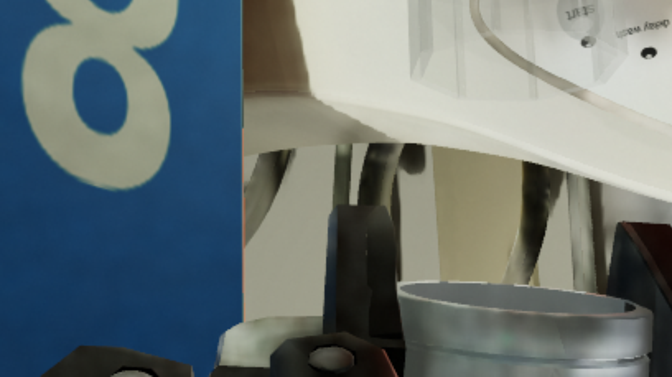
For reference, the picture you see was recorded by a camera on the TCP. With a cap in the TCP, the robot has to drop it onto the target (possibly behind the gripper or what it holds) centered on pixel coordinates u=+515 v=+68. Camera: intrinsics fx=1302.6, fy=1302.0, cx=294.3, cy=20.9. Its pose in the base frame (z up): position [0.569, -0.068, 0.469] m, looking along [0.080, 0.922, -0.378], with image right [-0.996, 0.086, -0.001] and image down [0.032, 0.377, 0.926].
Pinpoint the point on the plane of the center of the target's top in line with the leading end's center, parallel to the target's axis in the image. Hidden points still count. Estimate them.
x=501, y=76

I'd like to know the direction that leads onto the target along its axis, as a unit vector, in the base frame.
[0.00, 0.00, -1.00]

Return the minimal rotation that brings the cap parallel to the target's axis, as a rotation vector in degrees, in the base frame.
[16, -5, 0]

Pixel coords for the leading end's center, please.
x=515, y=296

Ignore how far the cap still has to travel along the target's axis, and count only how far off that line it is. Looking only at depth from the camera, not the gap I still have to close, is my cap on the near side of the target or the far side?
It's on the far side.

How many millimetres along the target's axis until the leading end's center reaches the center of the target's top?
27 mm

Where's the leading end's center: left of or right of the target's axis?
Left

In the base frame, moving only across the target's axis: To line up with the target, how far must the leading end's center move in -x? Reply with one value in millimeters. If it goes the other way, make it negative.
2

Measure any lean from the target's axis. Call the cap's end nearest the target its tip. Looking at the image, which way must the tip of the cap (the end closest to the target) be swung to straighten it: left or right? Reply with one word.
left

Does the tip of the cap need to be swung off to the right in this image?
No.

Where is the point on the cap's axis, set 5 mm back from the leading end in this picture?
x=513, y=340

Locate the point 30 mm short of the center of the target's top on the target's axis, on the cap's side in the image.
x=532, y=316

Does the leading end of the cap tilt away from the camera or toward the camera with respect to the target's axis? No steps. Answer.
Toward

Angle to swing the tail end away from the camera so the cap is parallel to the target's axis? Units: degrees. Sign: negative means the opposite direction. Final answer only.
-16

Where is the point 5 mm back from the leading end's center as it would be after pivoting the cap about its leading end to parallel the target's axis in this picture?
x=518, y=340

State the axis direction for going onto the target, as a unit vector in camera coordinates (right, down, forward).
[0.00, -0.93, 0.38]
